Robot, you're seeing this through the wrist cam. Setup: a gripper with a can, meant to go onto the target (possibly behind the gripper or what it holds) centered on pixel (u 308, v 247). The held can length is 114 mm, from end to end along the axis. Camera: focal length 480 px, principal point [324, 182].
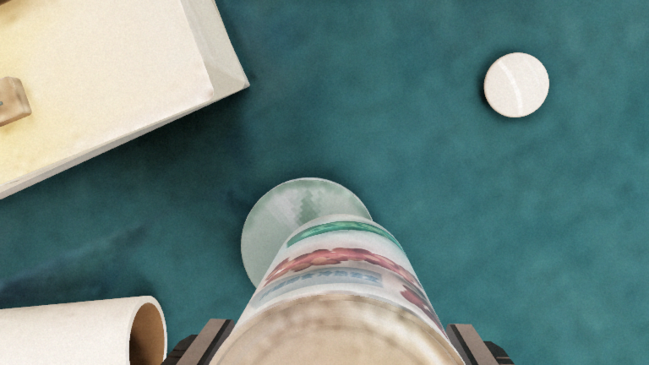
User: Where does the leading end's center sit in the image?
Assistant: [341, 283]
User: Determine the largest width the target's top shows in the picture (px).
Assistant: 138 px
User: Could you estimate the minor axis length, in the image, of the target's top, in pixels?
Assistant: 133 px
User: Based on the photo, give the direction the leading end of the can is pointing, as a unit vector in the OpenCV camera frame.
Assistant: [0.04, -0.09, 1.00]
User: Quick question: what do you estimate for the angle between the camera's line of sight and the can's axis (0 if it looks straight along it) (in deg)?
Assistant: 17°
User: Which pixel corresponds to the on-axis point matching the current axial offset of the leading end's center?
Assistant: [307, 253]
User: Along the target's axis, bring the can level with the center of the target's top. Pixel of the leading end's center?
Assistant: [341, 276]
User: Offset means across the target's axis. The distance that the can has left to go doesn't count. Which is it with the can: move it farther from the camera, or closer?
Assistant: Move it closer to the camera, 12.0 mm.
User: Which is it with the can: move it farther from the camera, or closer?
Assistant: Move it closer to the camera, 12.0 mm.
